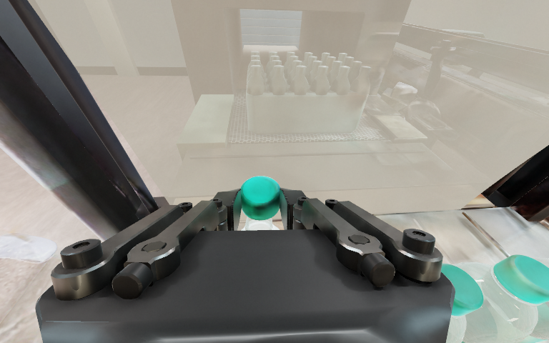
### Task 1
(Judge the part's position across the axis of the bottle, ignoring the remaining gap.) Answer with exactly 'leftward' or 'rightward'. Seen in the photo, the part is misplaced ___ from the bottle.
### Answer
rightward
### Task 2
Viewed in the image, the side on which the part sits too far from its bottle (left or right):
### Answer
Right
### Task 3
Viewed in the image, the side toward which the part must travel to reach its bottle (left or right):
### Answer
Left
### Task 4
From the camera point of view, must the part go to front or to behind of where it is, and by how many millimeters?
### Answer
To behind, 2.8 mm
